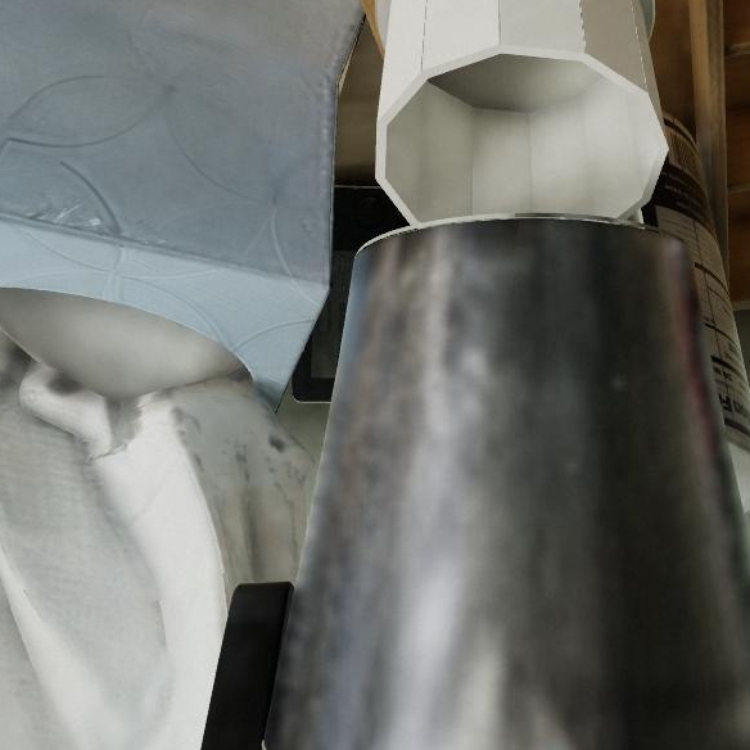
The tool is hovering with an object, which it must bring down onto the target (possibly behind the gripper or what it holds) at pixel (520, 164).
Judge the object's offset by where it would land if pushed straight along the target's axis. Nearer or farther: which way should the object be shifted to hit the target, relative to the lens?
Nearer
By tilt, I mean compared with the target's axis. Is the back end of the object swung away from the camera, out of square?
Yes
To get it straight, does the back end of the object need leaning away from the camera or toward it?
Toward the camera
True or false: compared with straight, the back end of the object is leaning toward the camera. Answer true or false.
false
